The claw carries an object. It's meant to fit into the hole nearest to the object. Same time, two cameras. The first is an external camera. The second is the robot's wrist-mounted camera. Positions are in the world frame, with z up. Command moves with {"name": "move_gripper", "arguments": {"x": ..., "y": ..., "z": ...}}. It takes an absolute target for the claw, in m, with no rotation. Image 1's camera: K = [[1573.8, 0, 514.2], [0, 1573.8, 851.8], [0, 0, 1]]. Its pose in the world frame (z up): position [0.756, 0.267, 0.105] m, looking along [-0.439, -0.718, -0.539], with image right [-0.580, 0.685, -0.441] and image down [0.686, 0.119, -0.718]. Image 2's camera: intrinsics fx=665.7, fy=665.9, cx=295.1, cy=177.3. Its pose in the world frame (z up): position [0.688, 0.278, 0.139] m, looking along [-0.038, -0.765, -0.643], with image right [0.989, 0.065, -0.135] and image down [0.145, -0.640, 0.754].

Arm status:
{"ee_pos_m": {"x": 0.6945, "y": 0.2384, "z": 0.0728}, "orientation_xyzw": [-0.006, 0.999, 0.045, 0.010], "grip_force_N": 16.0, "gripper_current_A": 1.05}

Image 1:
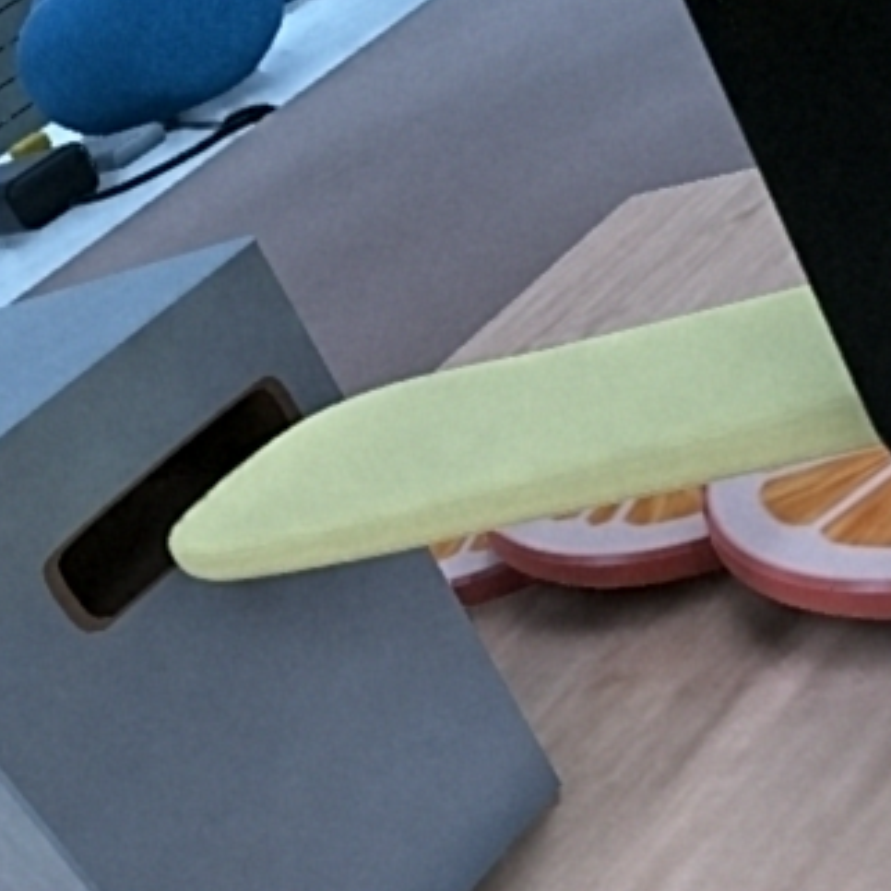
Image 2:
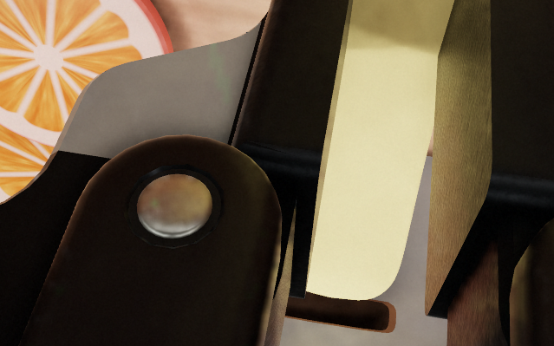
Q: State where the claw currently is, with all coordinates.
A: {"x": 0.6945, "y": 0.2384, "z": 0.0728}
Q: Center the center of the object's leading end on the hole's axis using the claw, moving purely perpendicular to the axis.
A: {"name": "move_gripper", "arguments": {"x": 0.6944, "y": 0.2384, "z": 0.0728}}
